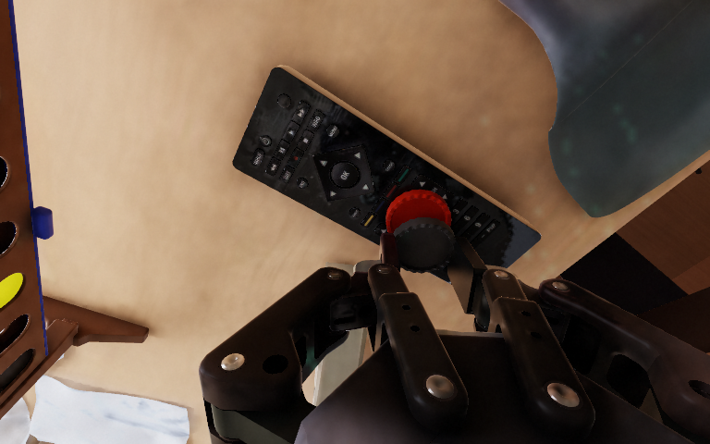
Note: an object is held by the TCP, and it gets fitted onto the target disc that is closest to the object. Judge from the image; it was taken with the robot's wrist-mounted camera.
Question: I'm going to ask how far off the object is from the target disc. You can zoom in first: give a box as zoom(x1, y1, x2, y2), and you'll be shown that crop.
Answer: zoom(370, 150, 500, 280)
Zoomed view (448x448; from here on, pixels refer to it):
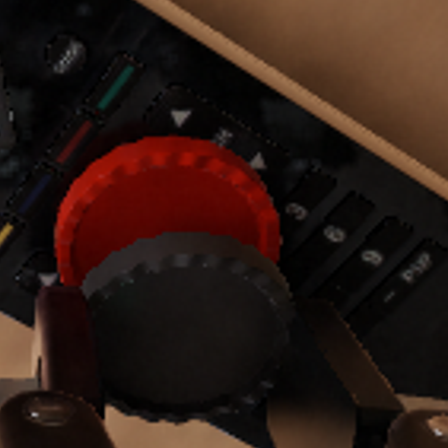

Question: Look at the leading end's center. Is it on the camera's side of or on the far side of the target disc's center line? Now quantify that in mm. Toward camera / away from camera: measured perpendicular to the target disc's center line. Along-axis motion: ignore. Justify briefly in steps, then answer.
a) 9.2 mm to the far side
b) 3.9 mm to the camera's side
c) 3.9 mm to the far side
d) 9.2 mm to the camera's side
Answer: Leading end at [178, 317], target disc at [168, 252]
Gap along the axis ≈ 3.9 mm
Pushed straight on, it lands at [175, 302]
Its miss has a component of 50.3 px away from the camera
Scale that way ≈ 5.49 px/mm
Offset = 50.3 / 5.49 = 9.2 mm
Final answer: a
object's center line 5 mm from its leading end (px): [182, 339]
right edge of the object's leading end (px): [291, 296]
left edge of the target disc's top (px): [58, 276]
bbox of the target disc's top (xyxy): [56, 154, 280, 341]
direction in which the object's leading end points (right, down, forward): [0.05, -0.60, 0.80]
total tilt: 5°
